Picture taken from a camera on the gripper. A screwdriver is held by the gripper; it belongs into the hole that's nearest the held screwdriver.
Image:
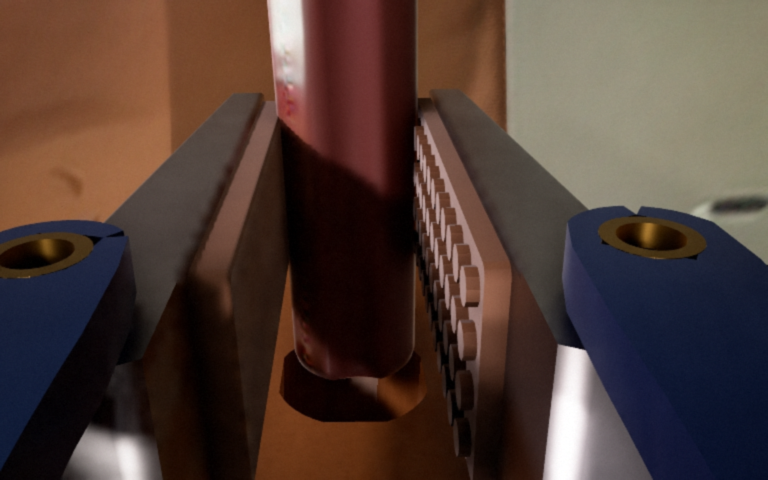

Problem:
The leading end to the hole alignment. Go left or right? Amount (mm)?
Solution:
0 mm
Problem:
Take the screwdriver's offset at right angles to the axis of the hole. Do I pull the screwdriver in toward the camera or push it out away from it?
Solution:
Pull it in toward the camera, 5 mm.
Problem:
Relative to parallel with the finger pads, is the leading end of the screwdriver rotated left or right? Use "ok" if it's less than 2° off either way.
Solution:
ok
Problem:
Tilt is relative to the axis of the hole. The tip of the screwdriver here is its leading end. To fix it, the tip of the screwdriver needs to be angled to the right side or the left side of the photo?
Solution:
It needs to be angled to the left side.
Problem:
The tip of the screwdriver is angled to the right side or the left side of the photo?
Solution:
It is angled to the right side.
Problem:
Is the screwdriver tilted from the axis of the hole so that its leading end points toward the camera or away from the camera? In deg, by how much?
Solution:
0°
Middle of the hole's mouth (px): (354, 374)
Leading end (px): (356, 350)
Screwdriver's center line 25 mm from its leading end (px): (351, 197)
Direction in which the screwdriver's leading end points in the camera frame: [0.01, 0.92, 0.40]
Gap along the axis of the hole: 1 mm
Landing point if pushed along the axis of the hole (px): (356, 354)
